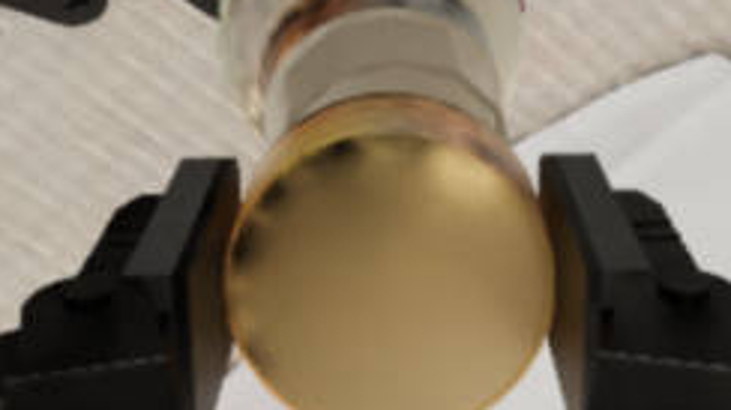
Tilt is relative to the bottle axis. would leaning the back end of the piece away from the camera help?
yes

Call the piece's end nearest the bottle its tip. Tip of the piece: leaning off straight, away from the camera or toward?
Away

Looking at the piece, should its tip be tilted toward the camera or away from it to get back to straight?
toward

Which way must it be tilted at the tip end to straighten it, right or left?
left

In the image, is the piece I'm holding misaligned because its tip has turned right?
Yes

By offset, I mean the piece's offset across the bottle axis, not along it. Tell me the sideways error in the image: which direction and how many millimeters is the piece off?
Left, 2 mm

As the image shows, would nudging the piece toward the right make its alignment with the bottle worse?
No

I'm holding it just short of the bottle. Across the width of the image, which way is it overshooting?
To the left.

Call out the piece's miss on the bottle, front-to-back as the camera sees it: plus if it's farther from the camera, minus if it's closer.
+2 mm

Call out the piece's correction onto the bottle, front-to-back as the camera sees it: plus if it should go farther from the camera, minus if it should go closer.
-2 mm

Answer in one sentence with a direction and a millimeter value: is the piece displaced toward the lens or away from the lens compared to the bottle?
It is displaced 2 mm away from the lens.
